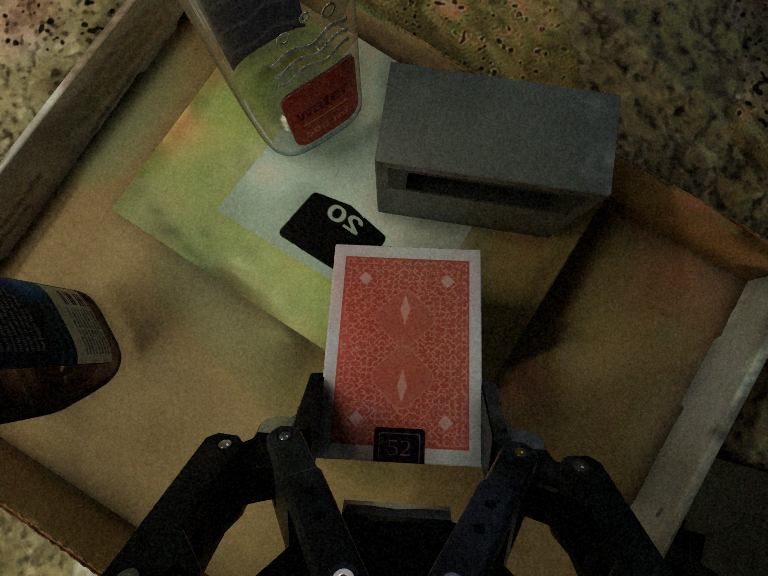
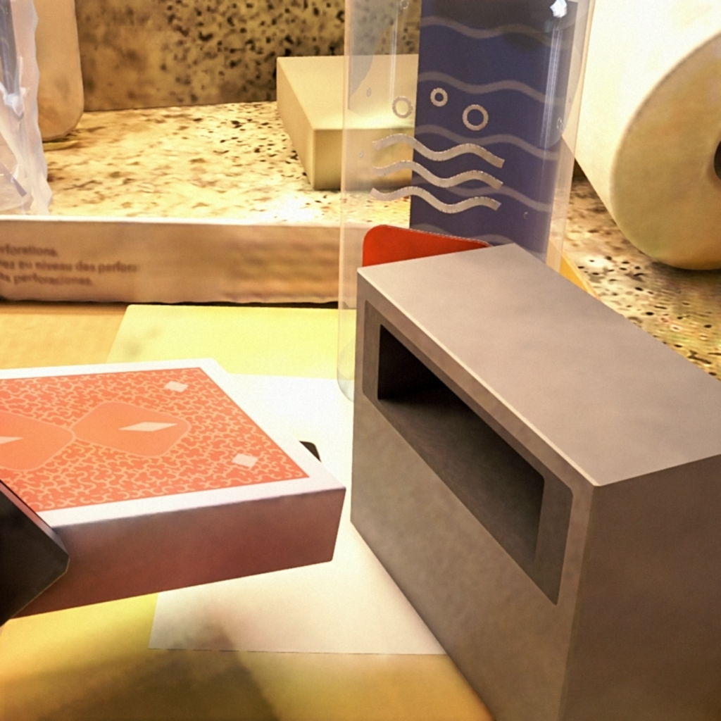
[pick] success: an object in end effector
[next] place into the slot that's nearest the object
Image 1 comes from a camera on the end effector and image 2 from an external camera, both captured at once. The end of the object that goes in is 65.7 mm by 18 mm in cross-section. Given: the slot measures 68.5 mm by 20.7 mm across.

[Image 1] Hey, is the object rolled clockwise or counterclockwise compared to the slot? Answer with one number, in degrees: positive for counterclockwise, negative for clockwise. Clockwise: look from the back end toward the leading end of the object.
2
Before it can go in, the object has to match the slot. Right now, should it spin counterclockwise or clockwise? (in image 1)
clockwise
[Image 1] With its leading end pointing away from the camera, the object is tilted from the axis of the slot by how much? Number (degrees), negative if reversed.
10
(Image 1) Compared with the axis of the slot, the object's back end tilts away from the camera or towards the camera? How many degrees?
10° towards
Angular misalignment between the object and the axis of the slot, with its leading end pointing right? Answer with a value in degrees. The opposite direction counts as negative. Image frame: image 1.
-7
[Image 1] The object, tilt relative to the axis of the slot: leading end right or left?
Left
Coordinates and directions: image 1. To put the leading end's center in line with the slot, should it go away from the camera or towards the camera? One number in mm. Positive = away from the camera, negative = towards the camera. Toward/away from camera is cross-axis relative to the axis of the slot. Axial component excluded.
-11.7
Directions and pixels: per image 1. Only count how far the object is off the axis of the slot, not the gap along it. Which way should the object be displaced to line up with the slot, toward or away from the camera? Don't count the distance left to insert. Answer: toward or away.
toward
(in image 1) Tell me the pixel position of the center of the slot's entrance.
(482, 192)
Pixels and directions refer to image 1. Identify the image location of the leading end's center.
(407, 253)
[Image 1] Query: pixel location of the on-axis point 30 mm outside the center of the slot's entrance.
(473, 258)
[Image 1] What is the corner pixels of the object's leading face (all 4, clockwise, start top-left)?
(335, 243), (481, 249), (474, 263), (339, 257)
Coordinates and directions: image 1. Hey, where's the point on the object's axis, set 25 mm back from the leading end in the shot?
(405, 305)
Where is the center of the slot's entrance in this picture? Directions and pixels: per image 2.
(449, 433)
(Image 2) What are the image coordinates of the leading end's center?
(268, 450)
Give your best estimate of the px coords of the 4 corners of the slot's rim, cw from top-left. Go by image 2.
(380, 321), (545, 478), (533, 569), (376, 399)
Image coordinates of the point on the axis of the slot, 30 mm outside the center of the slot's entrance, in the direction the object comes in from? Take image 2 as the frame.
(316, 463)
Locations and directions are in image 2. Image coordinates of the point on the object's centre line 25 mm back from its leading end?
(164, 462)
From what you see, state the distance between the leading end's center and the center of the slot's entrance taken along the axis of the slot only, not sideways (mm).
29.7
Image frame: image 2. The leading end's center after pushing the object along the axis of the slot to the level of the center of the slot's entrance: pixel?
(386, 424)
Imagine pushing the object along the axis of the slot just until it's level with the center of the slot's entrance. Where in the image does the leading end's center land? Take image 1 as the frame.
(416, 193)
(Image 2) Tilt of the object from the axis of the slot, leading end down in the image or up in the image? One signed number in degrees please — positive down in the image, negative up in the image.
5
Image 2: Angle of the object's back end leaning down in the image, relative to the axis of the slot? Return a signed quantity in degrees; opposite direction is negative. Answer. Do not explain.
-5
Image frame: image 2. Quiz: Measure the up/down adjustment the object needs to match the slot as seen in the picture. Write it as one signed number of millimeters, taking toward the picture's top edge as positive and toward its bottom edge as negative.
-5.0 mm
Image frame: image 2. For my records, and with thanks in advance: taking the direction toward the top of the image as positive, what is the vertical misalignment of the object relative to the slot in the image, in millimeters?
+5.0 mm
